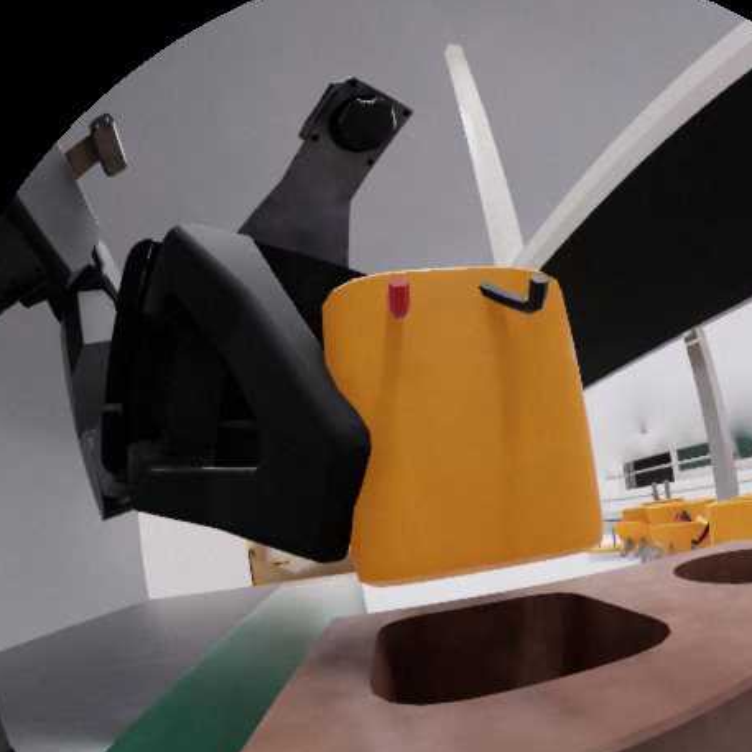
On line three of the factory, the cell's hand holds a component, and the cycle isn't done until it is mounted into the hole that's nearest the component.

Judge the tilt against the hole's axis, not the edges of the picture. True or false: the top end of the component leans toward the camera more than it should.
False
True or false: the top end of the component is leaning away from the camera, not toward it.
True
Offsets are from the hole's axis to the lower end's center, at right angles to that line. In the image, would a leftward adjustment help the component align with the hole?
No
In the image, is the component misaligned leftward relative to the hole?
Yes
